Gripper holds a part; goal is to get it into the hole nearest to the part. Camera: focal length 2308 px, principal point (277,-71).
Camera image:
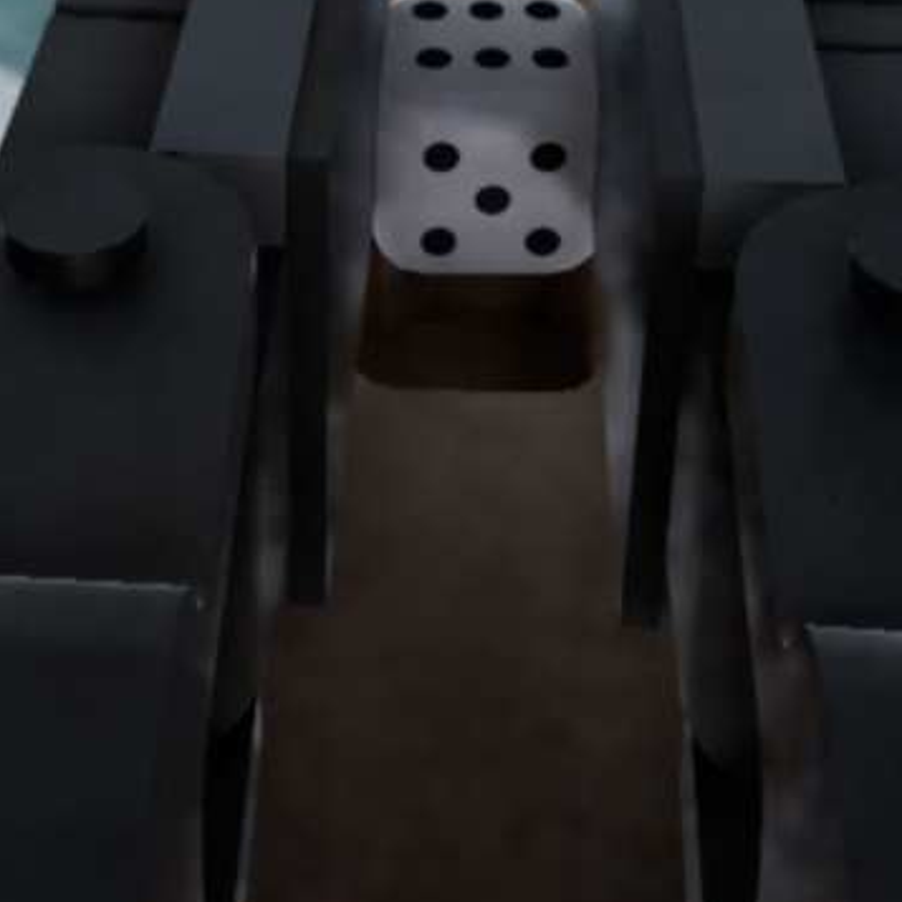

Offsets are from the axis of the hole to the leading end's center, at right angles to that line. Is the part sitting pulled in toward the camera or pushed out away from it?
Pulled in toward the camera, 4.9 mm.

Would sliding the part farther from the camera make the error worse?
No

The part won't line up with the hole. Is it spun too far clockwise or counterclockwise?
It's spun 3.5° too far counterclockwise.

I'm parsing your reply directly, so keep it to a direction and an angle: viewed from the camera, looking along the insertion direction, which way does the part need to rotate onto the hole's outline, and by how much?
clockwise 3.5°

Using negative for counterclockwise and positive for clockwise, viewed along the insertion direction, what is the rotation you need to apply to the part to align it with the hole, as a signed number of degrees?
+3.5°

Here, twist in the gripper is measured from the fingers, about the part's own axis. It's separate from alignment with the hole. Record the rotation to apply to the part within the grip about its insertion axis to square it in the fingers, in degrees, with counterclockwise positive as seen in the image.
-4.6°

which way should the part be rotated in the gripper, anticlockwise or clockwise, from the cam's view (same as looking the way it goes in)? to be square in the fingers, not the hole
clockwise

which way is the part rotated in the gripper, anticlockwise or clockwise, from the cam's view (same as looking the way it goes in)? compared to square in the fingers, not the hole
anticlockwise
